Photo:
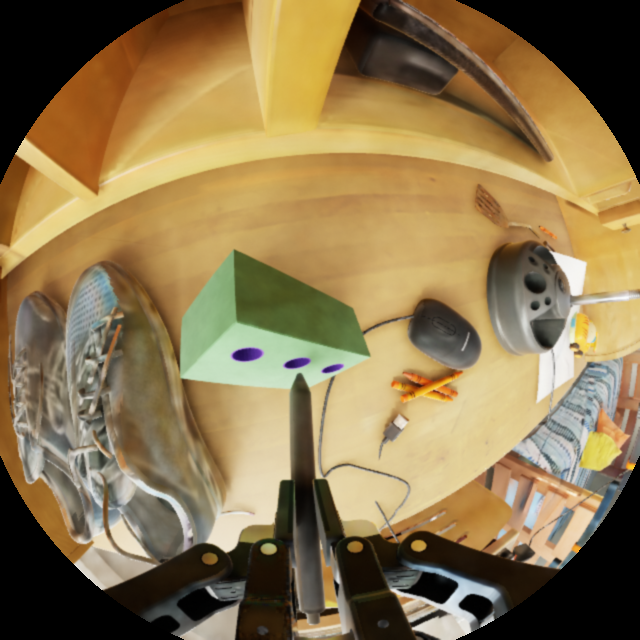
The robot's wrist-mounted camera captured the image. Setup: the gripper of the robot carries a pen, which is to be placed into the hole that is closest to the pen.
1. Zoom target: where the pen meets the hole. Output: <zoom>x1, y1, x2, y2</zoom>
<zoom>250, 340, 360, 450</zoom>
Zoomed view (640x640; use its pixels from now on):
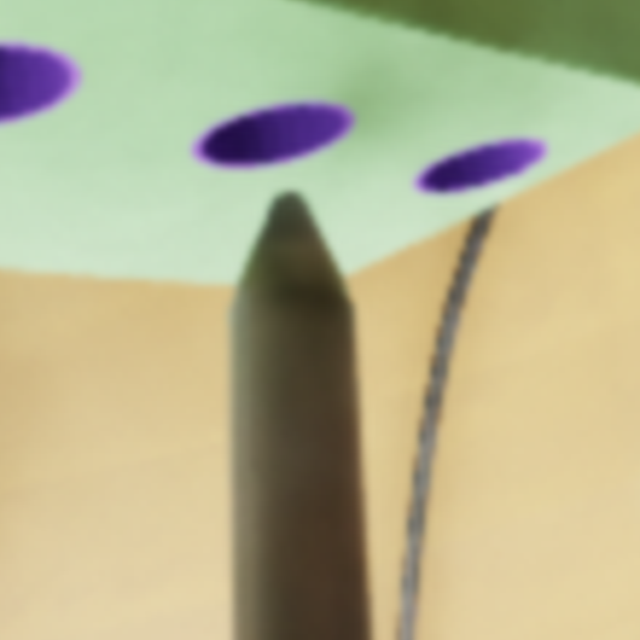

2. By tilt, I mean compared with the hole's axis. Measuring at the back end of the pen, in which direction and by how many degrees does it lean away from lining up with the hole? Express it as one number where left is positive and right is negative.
+10°

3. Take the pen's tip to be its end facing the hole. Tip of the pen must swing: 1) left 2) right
1

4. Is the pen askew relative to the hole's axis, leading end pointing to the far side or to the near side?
far side

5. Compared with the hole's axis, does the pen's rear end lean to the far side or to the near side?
near side

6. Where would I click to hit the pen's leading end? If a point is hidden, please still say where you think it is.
(289, 195)

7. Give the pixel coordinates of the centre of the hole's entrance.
(273, 136)

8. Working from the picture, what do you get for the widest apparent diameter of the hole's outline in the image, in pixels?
150

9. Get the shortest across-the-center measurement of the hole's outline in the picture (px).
53

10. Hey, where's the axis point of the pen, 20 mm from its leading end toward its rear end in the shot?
(294, 386)

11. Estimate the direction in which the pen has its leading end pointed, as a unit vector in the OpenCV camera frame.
[-0.06, -0.77, 0.63]

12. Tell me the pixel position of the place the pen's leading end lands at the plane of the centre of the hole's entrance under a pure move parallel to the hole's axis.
(275, 135)
